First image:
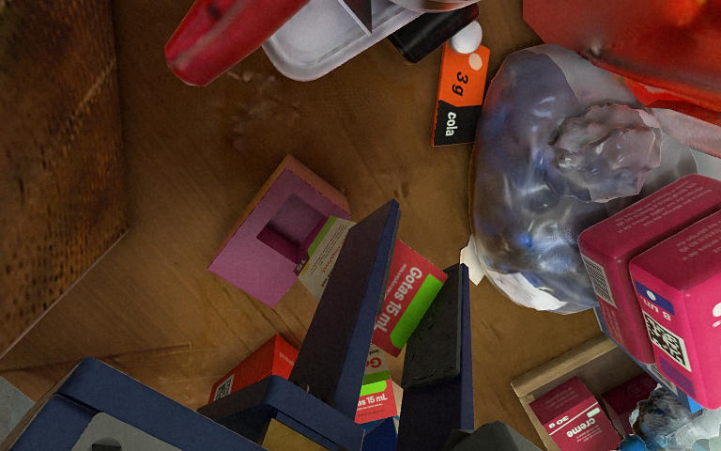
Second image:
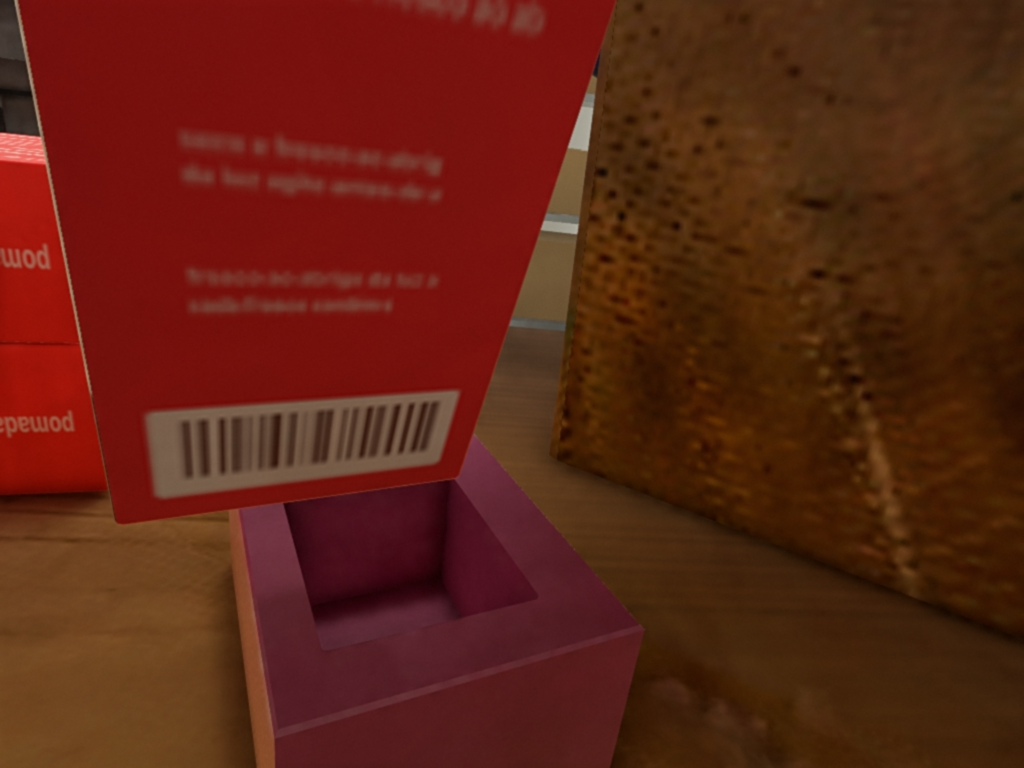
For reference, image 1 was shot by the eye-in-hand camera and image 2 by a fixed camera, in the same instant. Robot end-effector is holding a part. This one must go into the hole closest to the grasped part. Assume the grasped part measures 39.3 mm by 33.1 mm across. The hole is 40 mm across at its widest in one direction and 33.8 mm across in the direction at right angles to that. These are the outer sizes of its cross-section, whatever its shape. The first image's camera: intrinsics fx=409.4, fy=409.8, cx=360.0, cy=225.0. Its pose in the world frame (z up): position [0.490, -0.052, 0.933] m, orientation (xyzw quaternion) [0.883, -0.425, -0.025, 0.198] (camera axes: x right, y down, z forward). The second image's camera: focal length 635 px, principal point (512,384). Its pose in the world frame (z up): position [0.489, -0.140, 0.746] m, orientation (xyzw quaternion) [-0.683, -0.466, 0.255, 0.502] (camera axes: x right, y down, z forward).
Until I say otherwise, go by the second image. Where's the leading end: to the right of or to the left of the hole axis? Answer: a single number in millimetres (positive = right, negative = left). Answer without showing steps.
-17.3

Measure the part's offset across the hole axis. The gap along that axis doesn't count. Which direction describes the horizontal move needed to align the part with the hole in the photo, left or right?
Right

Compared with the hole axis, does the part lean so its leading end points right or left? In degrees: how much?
left, 5 degrees

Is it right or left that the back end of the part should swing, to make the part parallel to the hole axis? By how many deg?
left, 5 degrees

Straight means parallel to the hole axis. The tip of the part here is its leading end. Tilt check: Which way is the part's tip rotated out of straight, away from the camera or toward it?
The tip is rotated 19° away from the camera.

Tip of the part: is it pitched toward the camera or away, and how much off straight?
Away, 19°

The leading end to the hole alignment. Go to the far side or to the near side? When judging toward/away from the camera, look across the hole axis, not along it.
far side

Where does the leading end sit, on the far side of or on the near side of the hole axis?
near side

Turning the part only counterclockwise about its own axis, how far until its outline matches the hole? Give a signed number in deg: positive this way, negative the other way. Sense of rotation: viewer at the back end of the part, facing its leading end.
-1
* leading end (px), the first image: (334,258)
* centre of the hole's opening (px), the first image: (294,229)
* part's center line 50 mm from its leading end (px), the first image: (361,276)
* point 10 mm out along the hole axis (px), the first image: (294,235)
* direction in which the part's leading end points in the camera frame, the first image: [-0.32, -0.10, 0.94]
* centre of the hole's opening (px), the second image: (400,543)
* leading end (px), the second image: (279,373)
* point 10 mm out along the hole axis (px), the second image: (403,493)
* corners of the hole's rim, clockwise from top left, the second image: (281,496), (450,473), (540,598), (322,651)
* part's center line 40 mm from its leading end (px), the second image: (300,4)
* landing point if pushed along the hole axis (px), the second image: (283,619)
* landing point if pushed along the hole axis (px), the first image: (330,233)
